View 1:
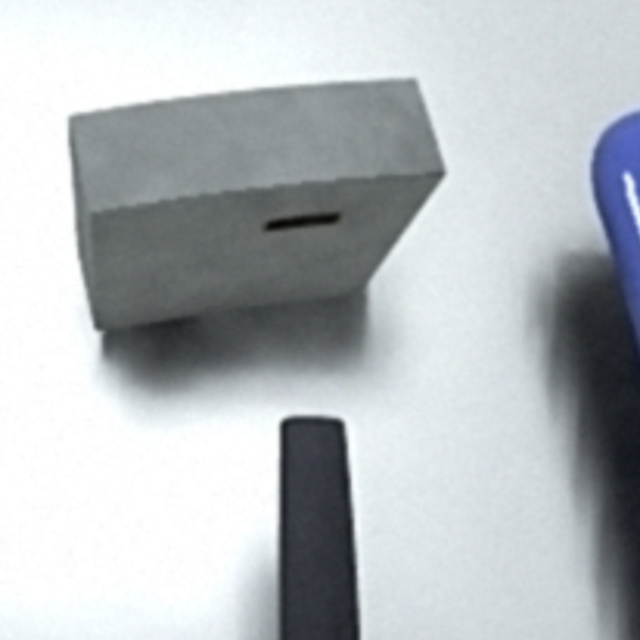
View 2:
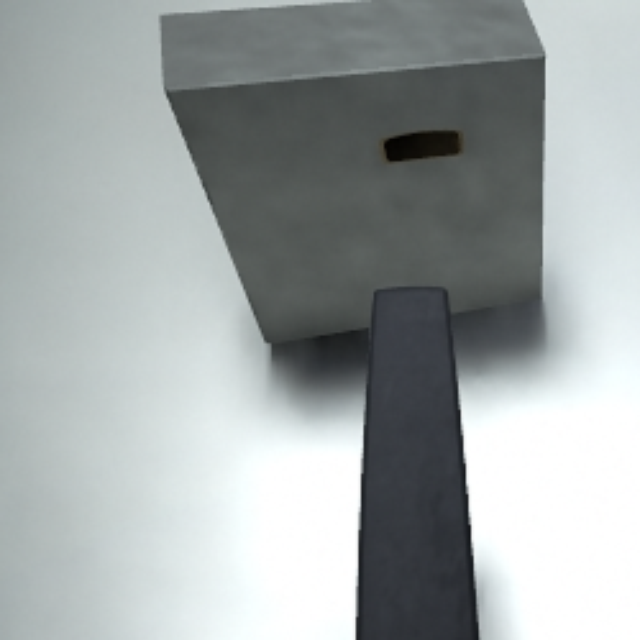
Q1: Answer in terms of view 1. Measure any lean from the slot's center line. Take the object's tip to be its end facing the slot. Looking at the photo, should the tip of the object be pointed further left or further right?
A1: It should be pointed further left.
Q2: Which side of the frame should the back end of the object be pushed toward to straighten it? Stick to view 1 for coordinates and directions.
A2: Right
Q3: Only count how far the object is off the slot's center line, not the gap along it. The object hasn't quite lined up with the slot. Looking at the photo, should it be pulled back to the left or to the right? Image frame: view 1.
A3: It should be pulled back to the right.
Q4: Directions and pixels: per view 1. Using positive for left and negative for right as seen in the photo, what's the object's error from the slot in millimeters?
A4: +5.8 mm
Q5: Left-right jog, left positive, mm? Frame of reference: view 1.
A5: -5.8 mm
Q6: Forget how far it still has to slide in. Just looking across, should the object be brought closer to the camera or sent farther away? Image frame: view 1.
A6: farther away
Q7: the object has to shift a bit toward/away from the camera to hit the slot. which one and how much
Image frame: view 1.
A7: away, 5.2 mm
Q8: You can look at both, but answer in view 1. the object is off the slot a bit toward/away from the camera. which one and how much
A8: toward, 5.2 mm
